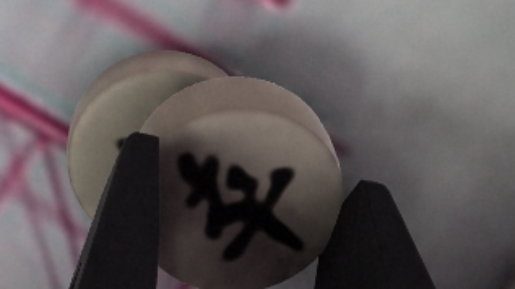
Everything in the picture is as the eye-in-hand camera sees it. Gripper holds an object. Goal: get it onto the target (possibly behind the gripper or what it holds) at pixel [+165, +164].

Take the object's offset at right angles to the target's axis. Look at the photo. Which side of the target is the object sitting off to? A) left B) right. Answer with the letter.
B
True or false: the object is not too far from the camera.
True
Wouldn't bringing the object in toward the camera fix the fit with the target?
No
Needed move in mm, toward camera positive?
-1 mm
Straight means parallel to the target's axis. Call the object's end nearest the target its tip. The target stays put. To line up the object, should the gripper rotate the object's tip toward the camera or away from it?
Rotate the tip 7° away from the camera.
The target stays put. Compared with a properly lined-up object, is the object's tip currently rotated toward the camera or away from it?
The tip is rotated 7° toward the camera.
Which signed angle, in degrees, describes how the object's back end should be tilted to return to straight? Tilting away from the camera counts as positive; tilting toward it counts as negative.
-7°
